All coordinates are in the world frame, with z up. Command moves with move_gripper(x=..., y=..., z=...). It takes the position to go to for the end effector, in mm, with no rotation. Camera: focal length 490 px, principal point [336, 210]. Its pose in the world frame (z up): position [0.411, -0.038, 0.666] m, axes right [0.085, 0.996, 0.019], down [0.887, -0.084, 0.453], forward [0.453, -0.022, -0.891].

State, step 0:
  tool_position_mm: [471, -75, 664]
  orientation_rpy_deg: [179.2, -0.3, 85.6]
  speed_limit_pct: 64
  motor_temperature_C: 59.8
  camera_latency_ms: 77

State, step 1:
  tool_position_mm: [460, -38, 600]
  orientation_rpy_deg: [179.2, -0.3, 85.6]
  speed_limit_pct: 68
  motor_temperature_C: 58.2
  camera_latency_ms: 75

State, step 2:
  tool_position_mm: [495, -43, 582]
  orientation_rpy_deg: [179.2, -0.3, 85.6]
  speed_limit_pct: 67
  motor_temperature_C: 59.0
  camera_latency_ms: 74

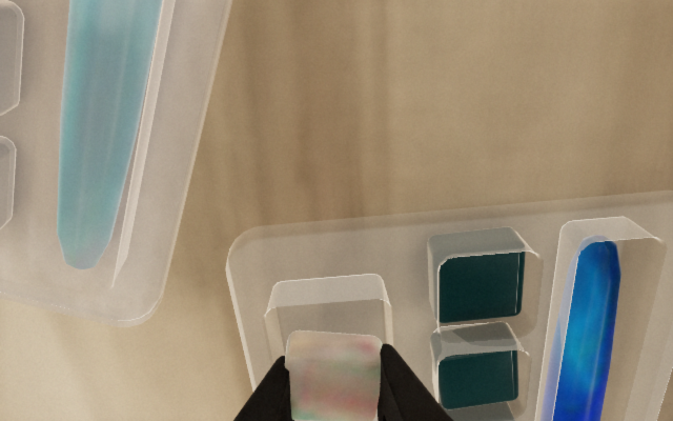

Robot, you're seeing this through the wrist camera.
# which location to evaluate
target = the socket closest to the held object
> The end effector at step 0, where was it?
[471, -75, 664]
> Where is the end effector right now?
[495, -43, 582]
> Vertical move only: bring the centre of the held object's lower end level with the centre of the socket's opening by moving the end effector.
move_gripper(x=495, y=-43, z=579)
